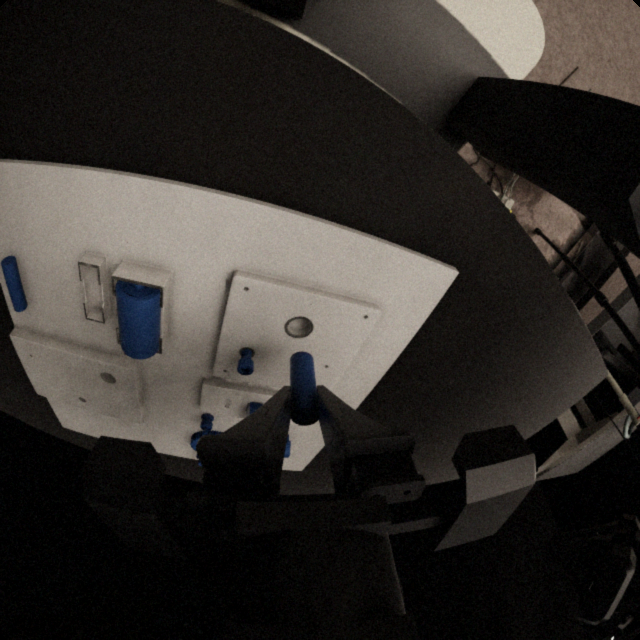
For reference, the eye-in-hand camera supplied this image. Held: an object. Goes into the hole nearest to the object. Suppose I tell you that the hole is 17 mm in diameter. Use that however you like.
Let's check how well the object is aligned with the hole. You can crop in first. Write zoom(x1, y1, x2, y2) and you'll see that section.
zoom(180, 290, 370, 480)
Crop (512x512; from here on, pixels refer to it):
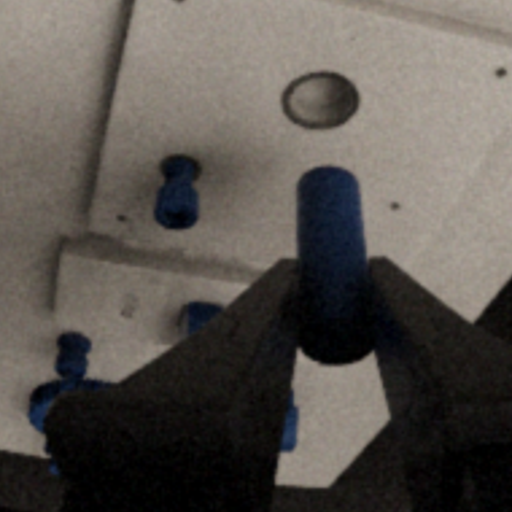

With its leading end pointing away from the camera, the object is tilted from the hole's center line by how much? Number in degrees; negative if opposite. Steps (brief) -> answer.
If it were straight, the object would be seen about 49° from end-on
It's seen about 41° from end-on
Its tail end leans 49 - 41 = 8° closer to the camera, so its leading end points farther from the camera
Final answer: 8

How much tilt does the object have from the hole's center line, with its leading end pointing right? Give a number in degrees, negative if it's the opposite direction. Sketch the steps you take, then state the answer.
Leading end at (327, 188)
30 mm back along its center line: (332, 276)
If it were straight, that would be at (336, 288)
The difference has a component of 2.8 px left
At about 4.46 px/mm, that's 2.8 / 4.46 = 0.6 mm
Its tail end leans asin(0.6 / 30) = 1° that way, so its leading end points right
Final answer: 1

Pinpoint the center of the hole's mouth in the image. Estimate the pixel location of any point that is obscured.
(320, 101)

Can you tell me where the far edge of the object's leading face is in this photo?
(329, 212)

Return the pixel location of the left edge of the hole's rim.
(289, 103)

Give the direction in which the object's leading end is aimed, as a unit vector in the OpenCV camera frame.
[-0.08, -0.55, 0.83]

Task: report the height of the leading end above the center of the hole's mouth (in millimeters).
32.5 mm

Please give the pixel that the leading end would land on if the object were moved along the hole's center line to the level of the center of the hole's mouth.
(320, 100)
